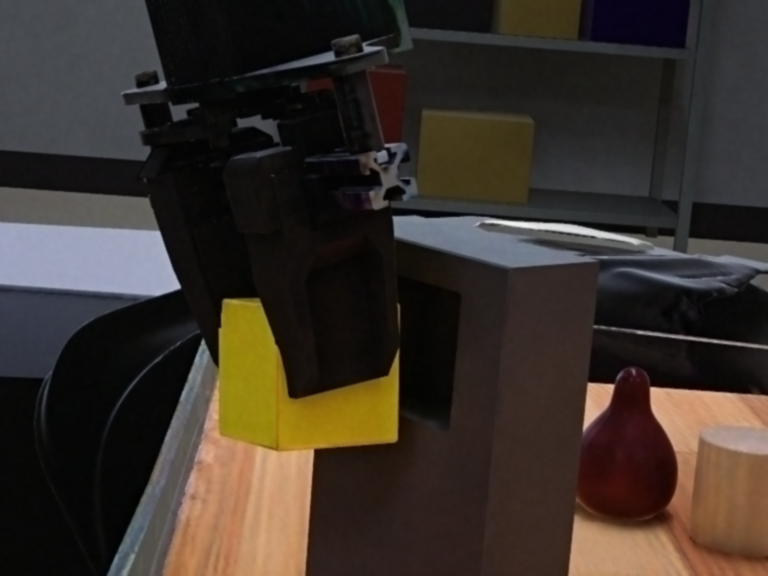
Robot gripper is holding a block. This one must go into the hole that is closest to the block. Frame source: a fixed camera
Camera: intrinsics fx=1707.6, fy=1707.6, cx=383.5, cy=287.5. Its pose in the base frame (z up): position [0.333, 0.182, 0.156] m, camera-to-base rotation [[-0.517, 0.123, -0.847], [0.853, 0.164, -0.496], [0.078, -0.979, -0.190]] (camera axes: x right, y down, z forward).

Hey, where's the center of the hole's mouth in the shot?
(411, 348)

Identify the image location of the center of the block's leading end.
(366, 366)

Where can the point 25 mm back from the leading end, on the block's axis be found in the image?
(264, 372)

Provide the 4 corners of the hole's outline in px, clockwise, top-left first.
(374, 267), (461, 293), (449, 433), (364, 400)

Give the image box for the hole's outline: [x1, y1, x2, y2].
[364, 267, 461, 433]

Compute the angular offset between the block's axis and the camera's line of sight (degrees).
59 deg

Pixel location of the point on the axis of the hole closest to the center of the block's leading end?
(389, 351)

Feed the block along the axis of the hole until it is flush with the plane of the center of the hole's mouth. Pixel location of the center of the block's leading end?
(387, 364)

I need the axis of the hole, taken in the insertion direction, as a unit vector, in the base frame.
[-0.94, 0.33, 0.00]

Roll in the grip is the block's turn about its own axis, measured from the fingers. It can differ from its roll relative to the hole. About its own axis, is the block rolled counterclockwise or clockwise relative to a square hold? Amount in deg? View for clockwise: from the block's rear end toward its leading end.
Clockwise, 1 deg

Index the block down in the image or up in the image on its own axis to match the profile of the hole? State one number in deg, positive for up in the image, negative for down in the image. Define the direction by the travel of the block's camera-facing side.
-8

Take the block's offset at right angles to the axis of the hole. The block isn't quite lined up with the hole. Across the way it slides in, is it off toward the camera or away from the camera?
away

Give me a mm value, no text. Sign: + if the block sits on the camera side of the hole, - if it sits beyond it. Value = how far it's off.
-8.7

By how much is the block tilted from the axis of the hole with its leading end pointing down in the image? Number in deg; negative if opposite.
3

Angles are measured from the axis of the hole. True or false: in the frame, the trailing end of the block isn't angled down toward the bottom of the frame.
True

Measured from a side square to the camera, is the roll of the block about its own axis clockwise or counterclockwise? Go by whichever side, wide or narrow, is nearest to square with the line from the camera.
Clockwise

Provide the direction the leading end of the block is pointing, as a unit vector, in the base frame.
[-0.89, 0.46, -0.01]

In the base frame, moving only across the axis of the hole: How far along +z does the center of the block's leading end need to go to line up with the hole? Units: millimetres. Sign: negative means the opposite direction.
5.2

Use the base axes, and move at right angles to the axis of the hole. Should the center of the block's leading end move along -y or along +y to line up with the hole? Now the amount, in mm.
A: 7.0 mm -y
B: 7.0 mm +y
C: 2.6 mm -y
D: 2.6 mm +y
B

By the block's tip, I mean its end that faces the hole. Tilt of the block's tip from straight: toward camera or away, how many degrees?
Toward, 8°

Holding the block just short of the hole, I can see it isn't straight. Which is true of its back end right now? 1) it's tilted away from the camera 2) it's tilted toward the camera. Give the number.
1
